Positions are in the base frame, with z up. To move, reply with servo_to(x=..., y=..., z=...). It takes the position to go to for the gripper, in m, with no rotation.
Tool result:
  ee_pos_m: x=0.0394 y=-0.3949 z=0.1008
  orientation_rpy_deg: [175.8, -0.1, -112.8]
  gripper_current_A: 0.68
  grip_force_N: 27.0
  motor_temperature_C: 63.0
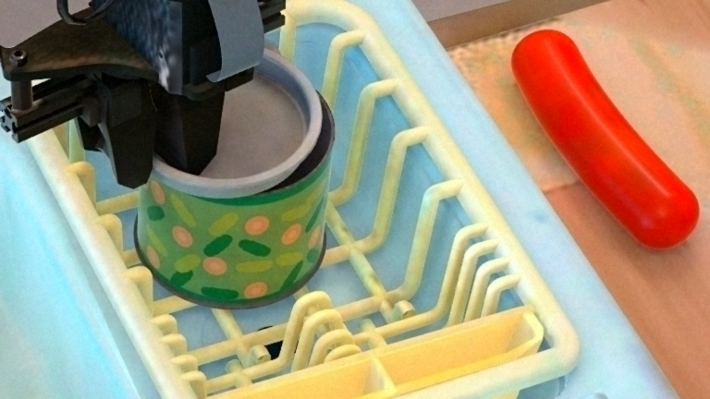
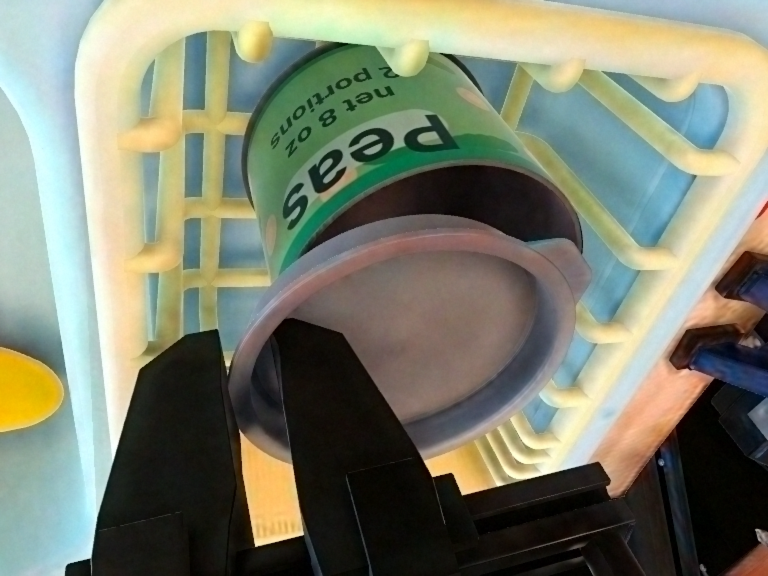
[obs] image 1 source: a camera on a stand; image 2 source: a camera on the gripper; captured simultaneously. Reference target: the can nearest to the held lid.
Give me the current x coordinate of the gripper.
0.0394
